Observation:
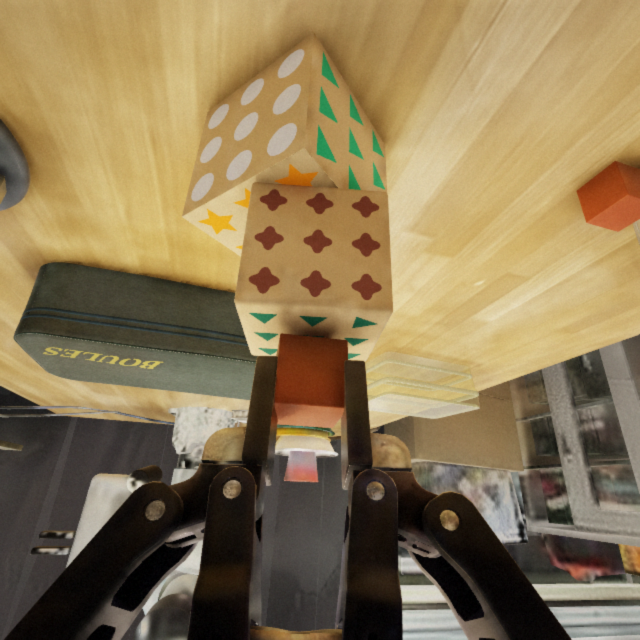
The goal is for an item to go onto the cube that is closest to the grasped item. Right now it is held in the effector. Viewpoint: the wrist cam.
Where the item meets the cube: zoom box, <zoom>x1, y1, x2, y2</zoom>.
<zoom>120, 170, 410, 460</zoom>
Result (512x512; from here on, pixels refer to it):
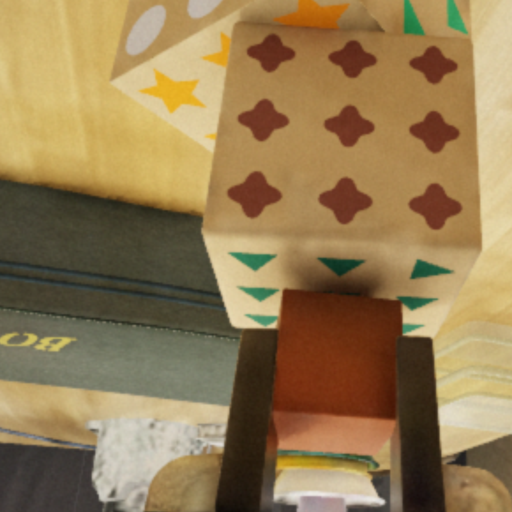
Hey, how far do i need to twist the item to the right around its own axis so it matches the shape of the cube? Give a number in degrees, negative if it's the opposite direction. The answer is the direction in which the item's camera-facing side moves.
-7
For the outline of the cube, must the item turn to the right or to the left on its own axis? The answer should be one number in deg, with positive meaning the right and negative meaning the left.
-7
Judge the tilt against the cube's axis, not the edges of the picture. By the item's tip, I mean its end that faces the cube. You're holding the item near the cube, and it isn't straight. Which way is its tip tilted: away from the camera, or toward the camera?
away
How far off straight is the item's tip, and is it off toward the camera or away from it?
6°, away from the camera
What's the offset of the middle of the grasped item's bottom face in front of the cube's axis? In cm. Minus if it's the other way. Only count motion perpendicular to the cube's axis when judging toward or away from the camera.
0.14
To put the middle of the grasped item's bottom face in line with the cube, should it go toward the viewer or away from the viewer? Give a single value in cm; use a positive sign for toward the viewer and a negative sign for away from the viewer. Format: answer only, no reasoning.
-0.14
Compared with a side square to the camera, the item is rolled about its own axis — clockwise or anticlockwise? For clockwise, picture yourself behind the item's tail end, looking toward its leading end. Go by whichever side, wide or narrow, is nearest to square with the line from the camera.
clockwise
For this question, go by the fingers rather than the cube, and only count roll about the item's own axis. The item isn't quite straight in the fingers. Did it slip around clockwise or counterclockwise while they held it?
It slipped around clockwise, 8 degrees.
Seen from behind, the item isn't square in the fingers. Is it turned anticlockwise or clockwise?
clockwise
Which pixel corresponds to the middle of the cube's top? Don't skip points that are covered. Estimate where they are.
[337, 297]
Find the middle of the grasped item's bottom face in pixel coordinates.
[334, 320]
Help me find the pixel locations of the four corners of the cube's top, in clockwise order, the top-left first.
[199, 235], [483, 254], [435, 341], [230, 329]
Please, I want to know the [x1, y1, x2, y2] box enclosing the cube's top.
[199, 235, 483, 341]
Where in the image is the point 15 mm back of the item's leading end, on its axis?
[331, 385]
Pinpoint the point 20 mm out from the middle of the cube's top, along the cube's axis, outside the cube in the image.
[332, 384]
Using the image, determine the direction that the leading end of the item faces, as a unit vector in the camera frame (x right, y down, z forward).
[0.02, -0.86, 0.51]
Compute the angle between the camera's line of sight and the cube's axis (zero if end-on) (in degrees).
68
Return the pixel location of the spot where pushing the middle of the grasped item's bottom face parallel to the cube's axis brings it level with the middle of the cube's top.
[335, 294]
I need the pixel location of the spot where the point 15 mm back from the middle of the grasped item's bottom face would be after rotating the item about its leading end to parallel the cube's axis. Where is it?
[330, 387]
